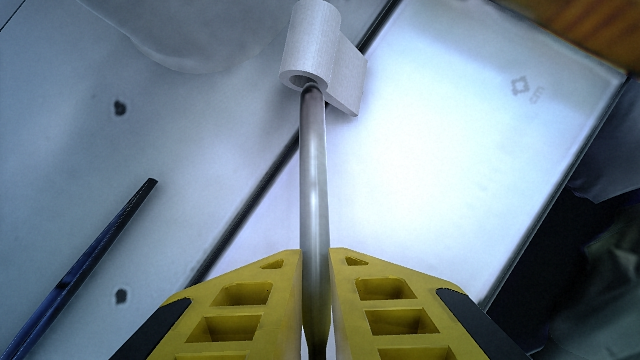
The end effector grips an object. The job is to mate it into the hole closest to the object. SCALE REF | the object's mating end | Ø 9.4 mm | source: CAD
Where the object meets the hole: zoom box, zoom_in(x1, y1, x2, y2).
zoom_in(250, 60, 380, 190)
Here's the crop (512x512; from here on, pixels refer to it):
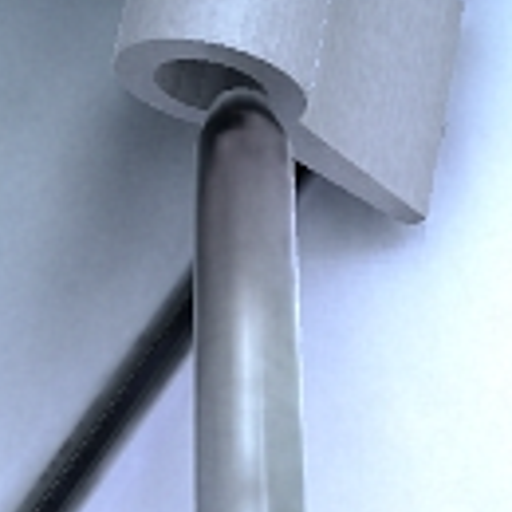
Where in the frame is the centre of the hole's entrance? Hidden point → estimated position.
[210, 87]
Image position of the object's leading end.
[242, 109]
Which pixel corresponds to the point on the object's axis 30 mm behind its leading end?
[248, 373]
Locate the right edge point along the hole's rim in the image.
[269, 101]
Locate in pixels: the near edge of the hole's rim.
[215, 62]
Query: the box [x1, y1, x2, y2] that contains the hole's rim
[153, 58, 268, 114]
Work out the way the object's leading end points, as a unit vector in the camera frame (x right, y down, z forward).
[-0.03, -0.91, 0.42]
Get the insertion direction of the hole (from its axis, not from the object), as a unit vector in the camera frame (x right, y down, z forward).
[0.18, -0.97, 0.14]
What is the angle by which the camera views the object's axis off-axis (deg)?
49 degrees
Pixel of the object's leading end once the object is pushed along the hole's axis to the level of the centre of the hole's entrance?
[244, 94]
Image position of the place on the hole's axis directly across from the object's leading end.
[208, 102]
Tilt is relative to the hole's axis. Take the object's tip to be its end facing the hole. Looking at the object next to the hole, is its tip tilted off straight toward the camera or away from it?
Its tip is tilted off away from the camera.
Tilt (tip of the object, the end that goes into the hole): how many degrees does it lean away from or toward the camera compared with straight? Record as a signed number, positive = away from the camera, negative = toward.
19°
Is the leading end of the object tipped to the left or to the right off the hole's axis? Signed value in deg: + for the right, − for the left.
-9
